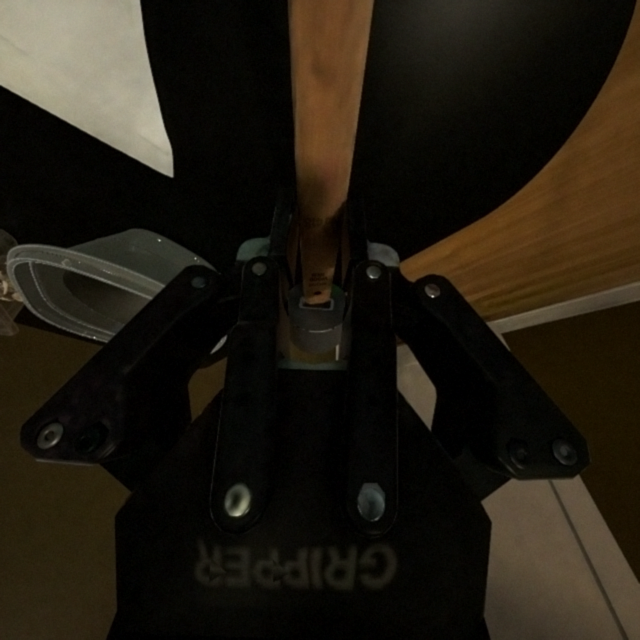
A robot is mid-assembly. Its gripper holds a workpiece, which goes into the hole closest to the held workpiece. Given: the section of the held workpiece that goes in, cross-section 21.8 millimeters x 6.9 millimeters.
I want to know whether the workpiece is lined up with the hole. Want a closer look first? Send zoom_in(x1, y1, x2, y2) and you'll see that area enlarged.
zoom_in(260, 230, 390, 360)
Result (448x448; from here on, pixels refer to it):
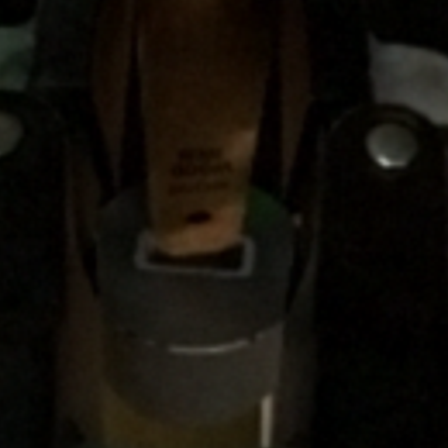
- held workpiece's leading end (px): [195, 243]
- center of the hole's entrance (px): [195, 252]
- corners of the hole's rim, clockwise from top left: [148, 232], [244, 239], [243, 272], [143, 265]
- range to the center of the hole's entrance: 17.8 cm
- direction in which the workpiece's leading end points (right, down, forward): [-0.04, 0.33, 0.94]
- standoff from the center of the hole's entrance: 3.5 mm
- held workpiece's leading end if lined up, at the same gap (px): [195, 243]
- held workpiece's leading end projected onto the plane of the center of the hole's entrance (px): [195, 252]
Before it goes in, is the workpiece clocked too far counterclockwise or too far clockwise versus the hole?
counterclockwise
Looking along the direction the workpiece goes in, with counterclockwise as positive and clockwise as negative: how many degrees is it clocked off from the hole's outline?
12.0°
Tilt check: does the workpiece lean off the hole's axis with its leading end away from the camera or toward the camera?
away
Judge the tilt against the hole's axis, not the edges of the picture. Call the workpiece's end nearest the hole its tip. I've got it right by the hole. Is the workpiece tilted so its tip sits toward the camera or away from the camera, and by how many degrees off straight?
Tip away from the camera, 15.2°
